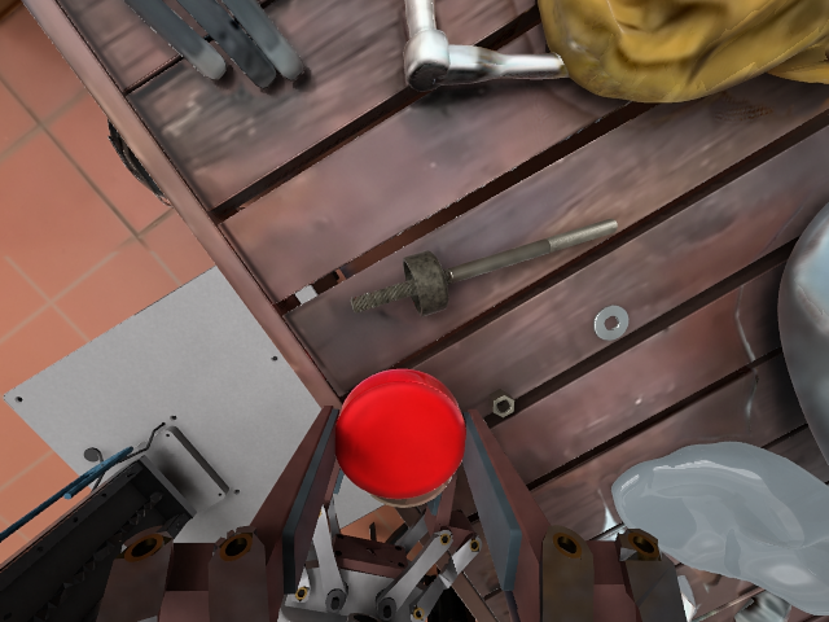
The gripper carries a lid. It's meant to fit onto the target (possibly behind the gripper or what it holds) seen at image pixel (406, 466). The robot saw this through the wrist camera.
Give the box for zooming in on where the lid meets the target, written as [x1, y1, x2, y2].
[230, 280, 530, 580]
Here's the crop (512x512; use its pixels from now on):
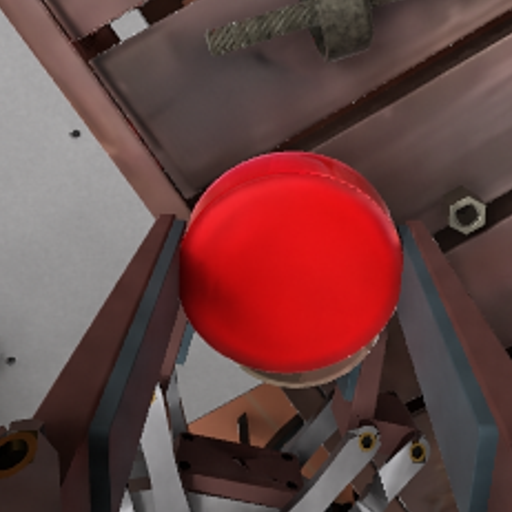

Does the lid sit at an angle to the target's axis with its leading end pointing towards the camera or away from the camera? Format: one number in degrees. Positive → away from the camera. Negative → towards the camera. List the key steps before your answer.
If it were straight, the lid would be seen about 32° from end-on
It's seen about 33° from end-on
Its tail end leans 33 - 32 = 1° away from the camera, so its leading end points towards the camera
Final answer: -1

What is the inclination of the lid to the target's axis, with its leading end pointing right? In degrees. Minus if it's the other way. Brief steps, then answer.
Leading end at (291, 248)
10 mm back along its center line: (291, 271)
If it were straight, that would be at (291, 271)
The difference has a component of 0.3 px left
At about 4.03 px/mm, that's 0.3 / 4.03 = 0.1 mm
Its tail end leans asin(0.1 / 10) = 1° that way, so its leading end points right
Final answer: +1

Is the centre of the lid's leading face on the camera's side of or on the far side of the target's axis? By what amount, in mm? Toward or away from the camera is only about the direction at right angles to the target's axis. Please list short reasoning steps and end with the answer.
Leading end at (291, 248), target at (300, 317)
Gap along the axis ≈ 12.3 mm
Pushed straight on, it lands at (290, 224)
Its miss has a component of 94.3 px towards the camera
Scale that way ≈ 2.99 px/mm
Offset = 94.3 / 2.99 = 31.5 mm
Final answer: 31.5 mm to the camera's side

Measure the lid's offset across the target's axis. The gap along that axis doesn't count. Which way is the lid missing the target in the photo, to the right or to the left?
It's missing it to the left.

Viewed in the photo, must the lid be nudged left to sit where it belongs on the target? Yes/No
No

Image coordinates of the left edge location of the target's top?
(216, 324)

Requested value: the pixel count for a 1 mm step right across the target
3.3

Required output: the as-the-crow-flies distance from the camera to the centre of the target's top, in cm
17.4 cm

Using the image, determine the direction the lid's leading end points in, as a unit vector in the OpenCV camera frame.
[-0.06, -0.21, 0.98]

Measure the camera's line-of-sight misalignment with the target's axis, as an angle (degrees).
39
